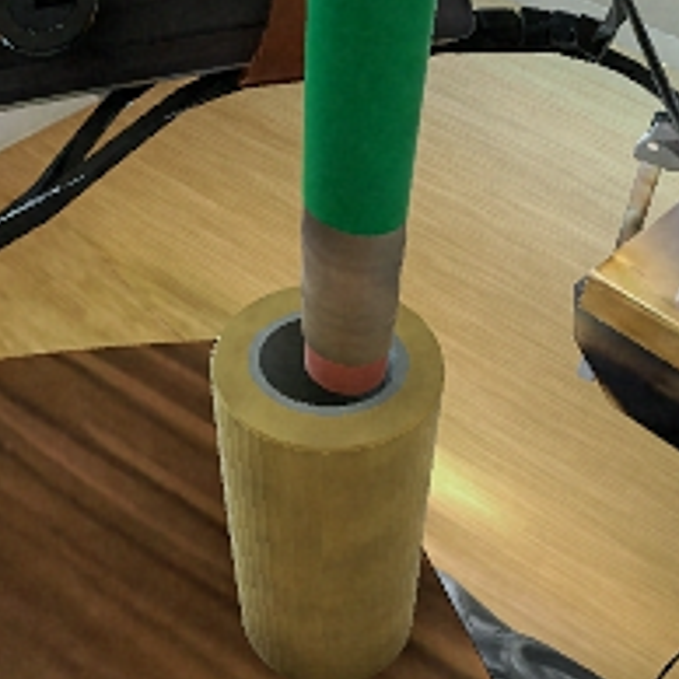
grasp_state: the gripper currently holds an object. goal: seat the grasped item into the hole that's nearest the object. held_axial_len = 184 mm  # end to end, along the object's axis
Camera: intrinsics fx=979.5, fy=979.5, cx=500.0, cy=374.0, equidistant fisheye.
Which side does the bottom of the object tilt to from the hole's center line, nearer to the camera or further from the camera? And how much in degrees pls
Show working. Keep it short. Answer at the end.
If it were straight, the object would be seen about 45° from end-on
It's seen about 36° from end-on
Its back end leans 45 - 36 = 9° nearer to the camera, so its bottom points further from the camera
So: further, 9°
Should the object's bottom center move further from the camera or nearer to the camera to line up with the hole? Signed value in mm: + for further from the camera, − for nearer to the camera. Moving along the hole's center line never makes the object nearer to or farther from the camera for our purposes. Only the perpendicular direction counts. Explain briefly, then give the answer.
Bottom at (345, 368), hole at (328, 358)
Gap along the axis ≈ 1.1 mm
Pushed straight in, it lands at (345, 376)
Its miss has a component of 17.4 px nearer to the camera
Scale that way ≈ 6.45 px/mm
Offset = 17.4 / 6.45 = 2.7 mm
So: 2.7
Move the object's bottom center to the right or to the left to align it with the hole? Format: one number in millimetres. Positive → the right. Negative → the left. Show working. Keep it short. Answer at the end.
Bottom at (345, 368), hole at (328, 358)
Gap along the axis ≈ 1.1 mm
Pushed straight in, it lands at (345, 376)
Its miss has a component of 17.7 px to the right
Scale that way ≈ 9.02 px/mm
Offset = 17.7 / 9.02 = 2.0 mm
So: -2.0
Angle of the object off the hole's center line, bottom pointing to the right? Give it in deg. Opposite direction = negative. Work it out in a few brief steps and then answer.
Bottom at (345, 368)
30 mm back along its center line: (362, 162)
If it were straight, that would be at (356, 131)
The difference has a component of 6.9 px to the right
At about 11.45 px/mm, that's 6.9 / 11.45 = 0.6 mm
Its back end leans asin(0.6 / 30) = 1° that way, so its bottom points to the left
So: -1
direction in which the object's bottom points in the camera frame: [-0.17, 0.58, 0.79]
